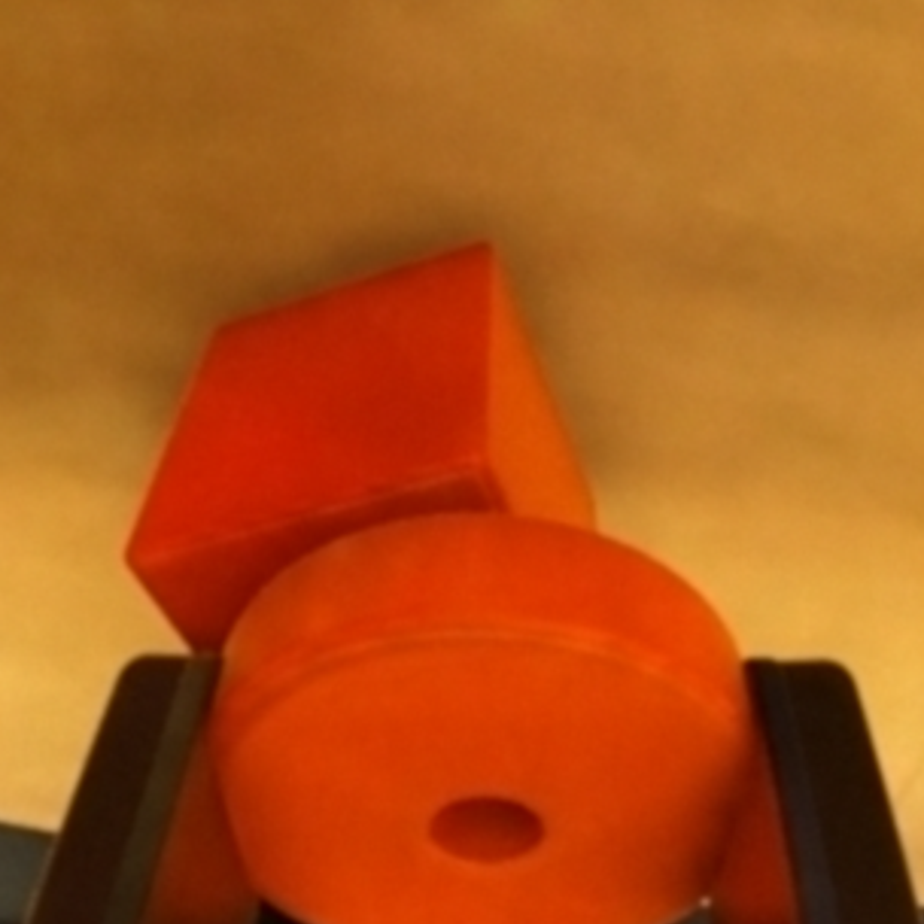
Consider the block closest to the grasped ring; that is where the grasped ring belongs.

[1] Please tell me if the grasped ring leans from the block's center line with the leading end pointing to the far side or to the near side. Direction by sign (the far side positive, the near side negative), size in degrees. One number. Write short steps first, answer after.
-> If it were straight, the grasped ring would be seen about 51° from end-on
It's seen about 48° from end-on
Its back end leans 51 - 48 = 3° to the near side, so its leading end points to the far side
Answer: 3
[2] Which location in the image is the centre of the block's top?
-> [381, 669]
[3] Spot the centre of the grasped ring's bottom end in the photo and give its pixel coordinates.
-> [483, 716]
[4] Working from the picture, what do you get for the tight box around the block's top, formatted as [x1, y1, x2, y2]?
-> [111, 455, 621, 815]
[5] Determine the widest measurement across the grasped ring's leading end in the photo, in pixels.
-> 525
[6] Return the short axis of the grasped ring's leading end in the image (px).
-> 359
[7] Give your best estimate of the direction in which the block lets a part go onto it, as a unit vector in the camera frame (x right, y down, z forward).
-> [0.04, -0.60, 0.80]
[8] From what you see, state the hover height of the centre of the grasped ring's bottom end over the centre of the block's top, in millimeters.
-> 5.6
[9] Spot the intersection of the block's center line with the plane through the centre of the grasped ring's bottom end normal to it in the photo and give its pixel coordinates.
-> [374, 727]
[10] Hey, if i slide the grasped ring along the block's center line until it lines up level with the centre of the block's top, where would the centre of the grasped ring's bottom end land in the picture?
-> [485, 657]
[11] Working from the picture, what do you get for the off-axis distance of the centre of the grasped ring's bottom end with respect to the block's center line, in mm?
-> 7.9
